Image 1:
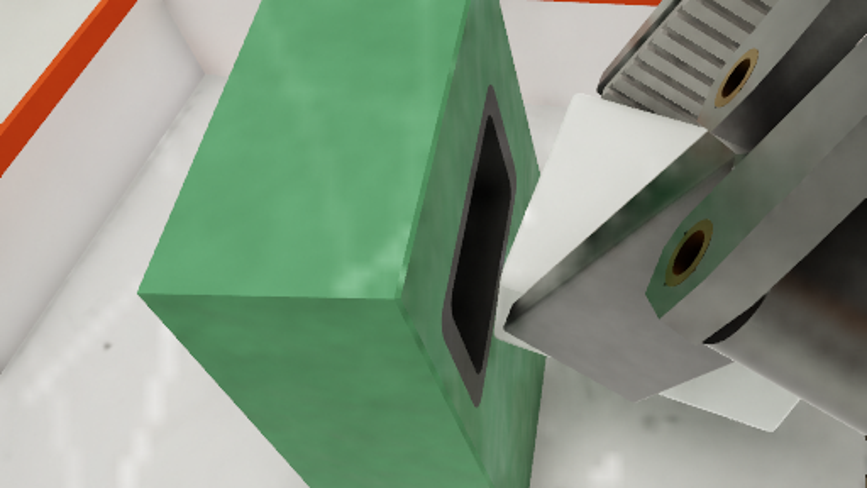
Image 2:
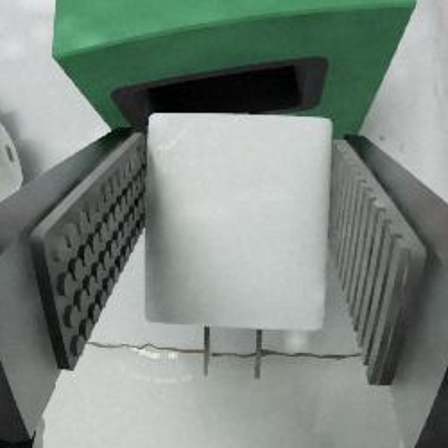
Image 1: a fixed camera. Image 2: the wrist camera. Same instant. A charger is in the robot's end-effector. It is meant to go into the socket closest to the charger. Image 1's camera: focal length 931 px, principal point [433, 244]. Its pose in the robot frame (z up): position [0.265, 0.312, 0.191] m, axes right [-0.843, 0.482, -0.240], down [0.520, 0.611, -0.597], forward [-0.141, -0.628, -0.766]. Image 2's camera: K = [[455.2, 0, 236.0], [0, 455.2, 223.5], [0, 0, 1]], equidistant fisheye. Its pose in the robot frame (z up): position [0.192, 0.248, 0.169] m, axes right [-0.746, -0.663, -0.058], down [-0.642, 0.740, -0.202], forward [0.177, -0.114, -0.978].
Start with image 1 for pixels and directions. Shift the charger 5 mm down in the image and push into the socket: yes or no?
No. Swing the charger's rear end 17.5° up in the image and 5.6° toward the camera, pivoting on its leading end. Then make that move, and slide it straight in.
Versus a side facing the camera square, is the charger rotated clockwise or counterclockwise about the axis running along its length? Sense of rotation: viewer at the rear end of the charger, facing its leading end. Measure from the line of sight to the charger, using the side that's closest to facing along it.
Clockwise
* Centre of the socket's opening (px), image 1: [484, 241]
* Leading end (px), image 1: [533, 212]
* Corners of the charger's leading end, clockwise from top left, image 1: [576, 84], [560, 164], [490, 343], [499, 274]
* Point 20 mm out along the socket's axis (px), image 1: [600, 242]
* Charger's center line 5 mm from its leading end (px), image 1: [561, 221]
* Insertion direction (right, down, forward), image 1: [-0.95, 0.00, 0.30]
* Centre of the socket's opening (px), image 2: [222, 98]
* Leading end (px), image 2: [241, 121]
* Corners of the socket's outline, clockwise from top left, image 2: [130, 91], [307, 63], [301, 106], [153, 129]
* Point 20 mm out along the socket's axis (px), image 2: [233, 171]
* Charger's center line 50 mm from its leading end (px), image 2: [233, 326]
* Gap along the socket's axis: 9 mm
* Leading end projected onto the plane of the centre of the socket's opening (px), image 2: [236, 90]
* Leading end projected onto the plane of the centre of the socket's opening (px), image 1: [484, 213]
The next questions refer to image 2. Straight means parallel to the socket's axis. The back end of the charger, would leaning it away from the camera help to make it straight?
No
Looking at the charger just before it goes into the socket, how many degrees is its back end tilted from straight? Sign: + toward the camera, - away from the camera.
-15.2°
